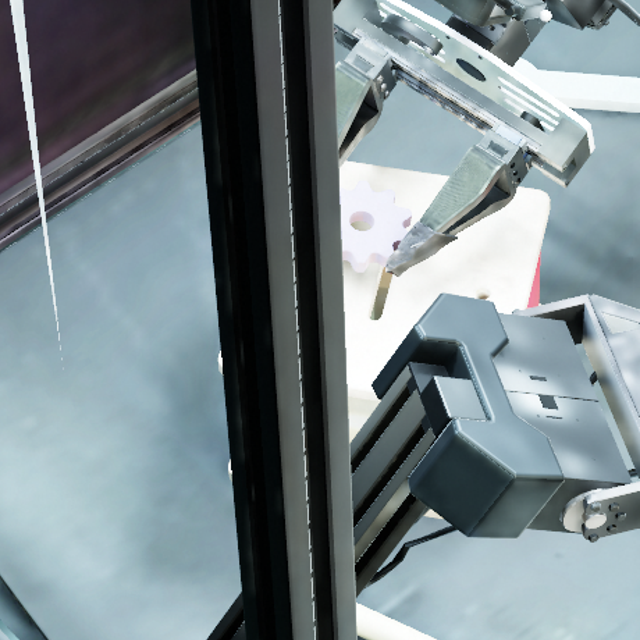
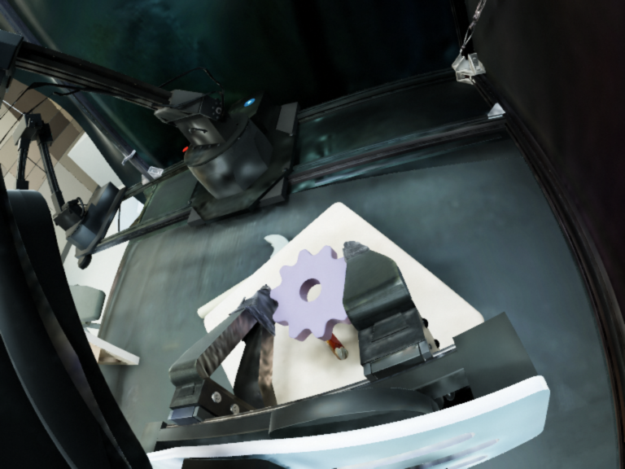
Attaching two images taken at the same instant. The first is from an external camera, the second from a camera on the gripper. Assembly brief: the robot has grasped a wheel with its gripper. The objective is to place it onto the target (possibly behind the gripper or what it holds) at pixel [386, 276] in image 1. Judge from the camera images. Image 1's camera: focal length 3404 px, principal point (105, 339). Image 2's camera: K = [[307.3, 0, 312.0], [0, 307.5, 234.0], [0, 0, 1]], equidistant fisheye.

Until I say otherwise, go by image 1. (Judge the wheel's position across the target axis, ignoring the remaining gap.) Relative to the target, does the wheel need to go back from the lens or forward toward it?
Forward toward the lens, 6.4 mm.
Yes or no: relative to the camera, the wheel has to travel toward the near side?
Yes
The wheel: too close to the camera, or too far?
Too far
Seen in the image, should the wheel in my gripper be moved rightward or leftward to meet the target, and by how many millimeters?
Rightward, 12.9 mm
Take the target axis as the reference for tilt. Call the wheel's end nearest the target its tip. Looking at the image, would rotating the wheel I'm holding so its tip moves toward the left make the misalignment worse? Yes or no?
Yes
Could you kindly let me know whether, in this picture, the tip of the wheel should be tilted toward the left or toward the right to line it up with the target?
The tip should be tilted toward the right.
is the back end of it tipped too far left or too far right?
right
